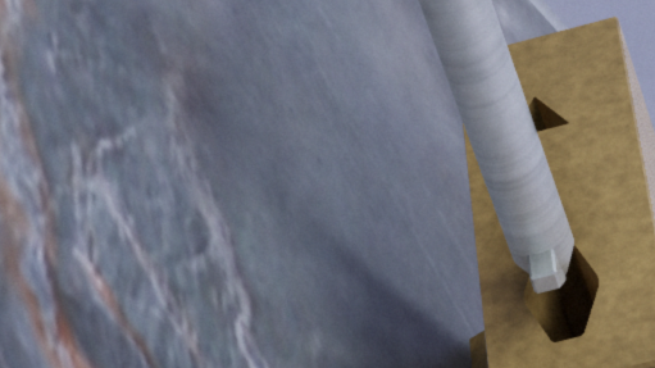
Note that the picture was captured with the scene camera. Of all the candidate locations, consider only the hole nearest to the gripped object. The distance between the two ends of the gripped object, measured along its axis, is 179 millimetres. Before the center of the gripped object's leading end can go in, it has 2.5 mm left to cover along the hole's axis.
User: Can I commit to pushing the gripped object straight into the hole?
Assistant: Yes. It's lined up and straight, so guide it straight in.
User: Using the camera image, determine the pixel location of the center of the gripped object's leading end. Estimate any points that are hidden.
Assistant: [552, 273]
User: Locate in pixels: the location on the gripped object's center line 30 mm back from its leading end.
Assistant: [479, 69]
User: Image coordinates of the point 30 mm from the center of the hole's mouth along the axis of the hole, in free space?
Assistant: [488, 89]
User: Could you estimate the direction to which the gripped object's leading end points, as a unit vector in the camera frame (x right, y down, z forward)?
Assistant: [0.27, 0.76, 0.58]
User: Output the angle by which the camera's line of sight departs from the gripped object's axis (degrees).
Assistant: 48 degrees
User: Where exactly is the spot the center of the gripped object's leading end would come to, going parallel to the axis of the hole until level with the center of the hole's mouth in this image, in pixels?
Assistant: [557, 289]
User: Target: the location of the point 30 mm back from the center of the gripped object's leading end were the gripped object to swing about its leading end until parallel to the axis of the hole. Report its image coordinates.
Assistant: [478, 72]
